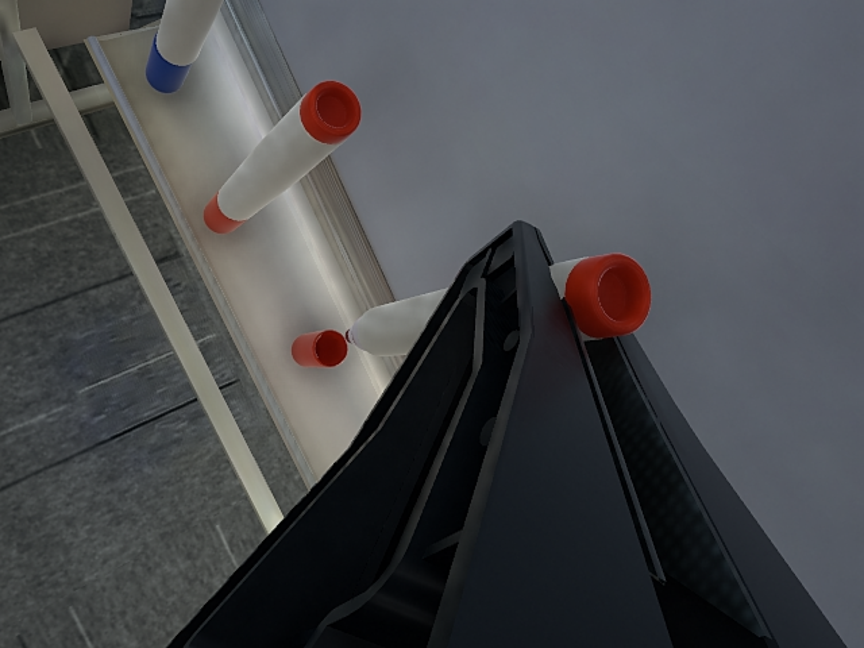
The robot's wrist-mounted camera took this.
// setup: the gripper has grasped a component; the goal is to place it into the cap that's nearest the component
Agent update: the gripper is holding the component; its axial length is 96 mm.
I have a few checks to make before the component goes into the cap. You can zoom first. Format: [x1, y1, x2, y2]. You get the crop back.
[260, 240, 420, 400]
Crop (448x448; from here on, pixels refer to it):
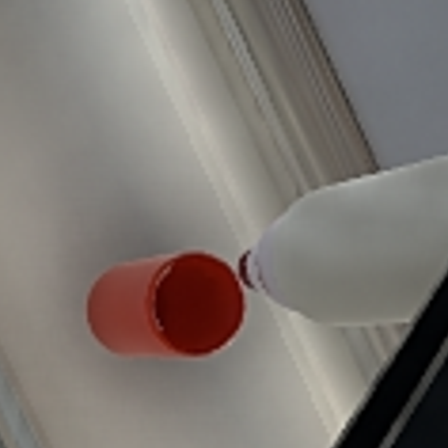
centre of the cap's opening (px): (196, 304)
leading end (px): (246, 270)
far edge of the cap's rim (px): (238, 300)
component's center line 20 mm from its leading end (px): (335, 256)
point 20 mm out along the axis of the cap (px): (267, 299)
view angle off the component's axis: 20°
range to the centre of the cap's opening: 20.1 cm
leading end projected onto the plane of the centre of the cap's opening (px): (141, 281)
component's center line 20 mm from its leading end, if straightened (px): (335, 261)
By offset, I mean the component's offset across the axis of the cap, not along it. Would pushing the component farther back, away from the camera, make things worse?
No
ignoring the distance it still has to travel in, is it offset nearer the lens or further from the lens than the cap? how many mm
nearer the lens, 6 mm
